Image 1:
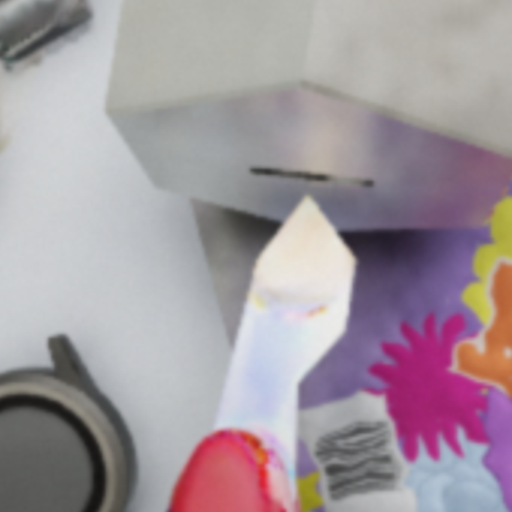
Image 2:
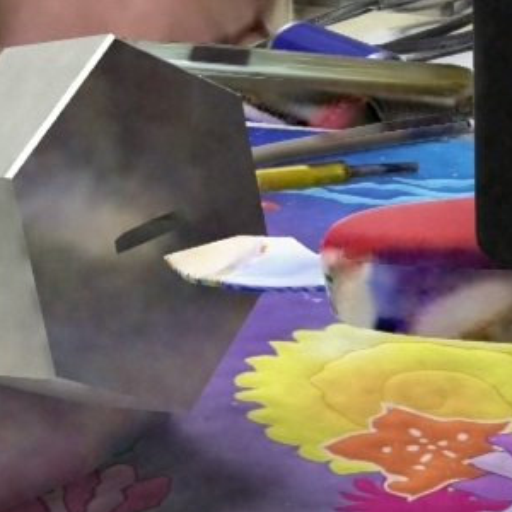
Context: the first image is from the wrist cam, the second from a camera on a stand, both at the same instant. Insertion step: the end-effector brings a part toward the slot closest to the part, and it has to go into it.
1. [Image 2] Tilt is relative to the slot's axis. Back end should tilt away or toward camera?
toward
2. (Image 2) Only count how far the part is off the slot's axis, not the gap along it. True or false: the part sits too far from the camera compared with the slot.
True
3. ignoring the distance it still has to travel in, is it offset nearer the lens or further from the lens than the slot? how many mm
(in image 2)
further from the lens, 1.0 mm
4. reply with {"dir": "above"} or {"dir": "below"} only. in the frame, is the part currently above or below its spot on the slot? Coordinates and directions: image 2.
{"dir": "below"}
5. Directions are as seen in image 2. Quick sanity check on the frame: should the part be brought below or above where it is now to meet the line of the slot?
Above
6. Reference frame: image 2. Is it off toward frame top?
No
